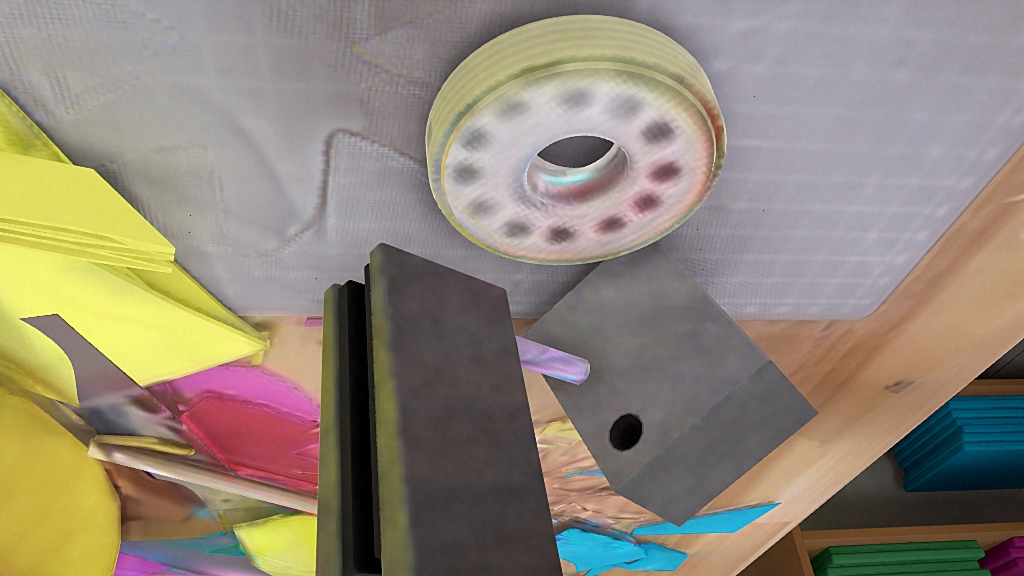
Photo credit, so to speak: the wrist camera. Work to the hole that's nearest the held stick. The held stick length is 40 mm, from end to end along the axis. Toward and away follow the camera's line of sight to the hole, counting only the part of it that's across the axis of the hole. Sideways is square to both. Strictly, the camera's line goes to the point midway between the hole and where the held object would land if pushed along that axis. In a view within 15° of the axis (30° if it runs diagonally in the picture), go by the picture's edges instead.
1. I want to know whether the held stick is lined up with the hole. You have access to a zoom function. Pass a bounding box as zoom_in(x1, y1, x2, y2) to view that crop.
zoom_in(440, 270, 660, 490)
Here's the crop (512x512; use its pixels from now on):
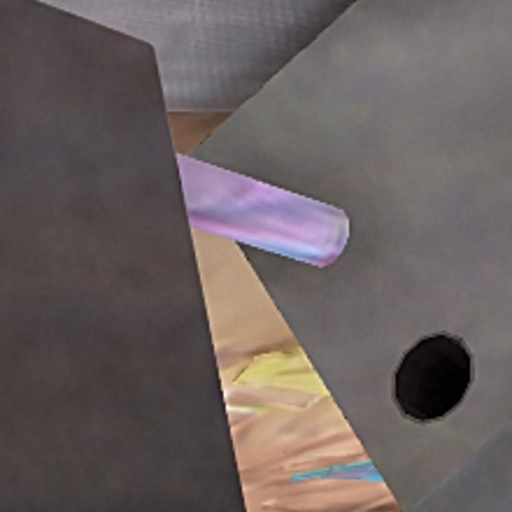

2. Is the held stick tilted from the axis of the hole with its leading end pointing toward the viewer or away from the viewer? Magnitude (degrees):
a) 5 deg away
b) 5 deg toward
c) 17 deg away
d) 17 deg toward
b

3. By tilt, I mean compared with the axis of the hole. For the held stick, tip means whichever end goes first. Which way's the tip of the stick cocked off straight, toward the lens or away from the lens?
Toward

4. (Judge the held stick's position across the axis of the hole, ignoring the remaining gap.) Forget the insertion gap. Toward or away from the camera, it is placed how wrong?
Too far away from the camera

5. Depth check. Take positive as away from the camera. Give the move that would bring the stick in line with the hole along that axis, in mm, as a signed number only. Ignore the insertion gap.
-11.1

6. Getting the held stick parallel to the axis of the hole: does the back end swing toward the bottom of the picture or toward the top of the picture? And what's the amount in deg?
up, 12 deg

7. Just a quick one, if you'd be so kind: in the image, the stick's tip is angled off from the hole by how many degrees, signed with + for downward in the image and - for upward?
-12°
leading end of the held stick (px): [327, 237]
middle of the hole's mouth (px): [432, 377]
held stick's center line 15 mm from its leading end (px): [215, 199]
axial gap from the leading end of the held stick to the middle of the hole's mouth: 11.1 mm
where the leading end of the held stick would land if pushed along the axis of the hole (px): [384, 278]
